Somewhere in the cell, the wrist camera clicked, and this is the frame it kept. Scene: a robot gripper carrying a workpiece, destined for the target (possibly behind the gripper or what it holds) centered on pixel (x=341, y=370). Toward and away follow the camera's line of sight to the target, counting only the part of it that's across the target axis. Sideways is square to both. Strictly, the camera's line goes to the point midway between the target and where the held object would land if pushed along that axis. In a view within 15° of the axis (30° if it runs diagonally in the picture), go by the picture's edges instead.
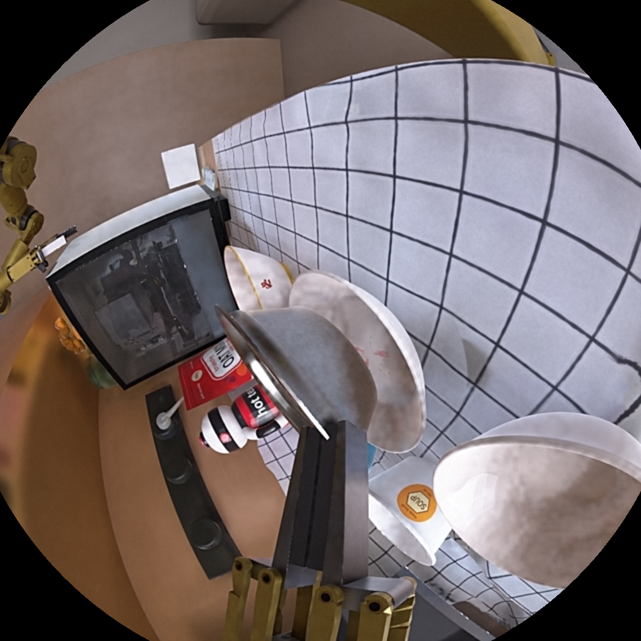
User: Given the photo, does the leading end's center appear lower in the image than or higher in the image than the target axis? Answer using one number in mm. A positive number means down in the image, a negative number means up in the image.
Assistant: -13.0

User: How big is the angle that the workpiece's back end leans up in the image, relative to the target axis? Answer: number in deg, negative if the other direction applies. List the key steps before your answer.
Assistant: Leading end at (331, 358)
50 mm back along its center line: (283, 397)
If it were straight, that would be at (278, 389)
The difference has a component of 9.6 px down in the image
At about 1.32 px/mm, that's 9.6 / 1.32 = 7.3 mm
Its back end leans asin(7.3 / 50) = 8° that way, so its leading end points up in the image
Answer: -8
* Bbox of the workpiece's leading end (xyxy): [293, 305, 378, 405]
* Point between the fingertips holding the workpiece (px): (333, 436)
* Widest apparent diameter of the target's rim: 201 px
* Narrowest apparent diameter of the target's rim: 89 px
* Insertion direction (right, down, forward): [0.82, -0.40, 0.41]
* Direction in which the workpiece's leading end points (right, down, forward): [0.75, -0.54, 0.39]
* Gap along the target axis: 12.1 mm
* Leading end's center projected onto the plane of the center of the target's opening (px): (343, 352)
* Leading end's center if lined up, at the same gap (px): (330, 377)
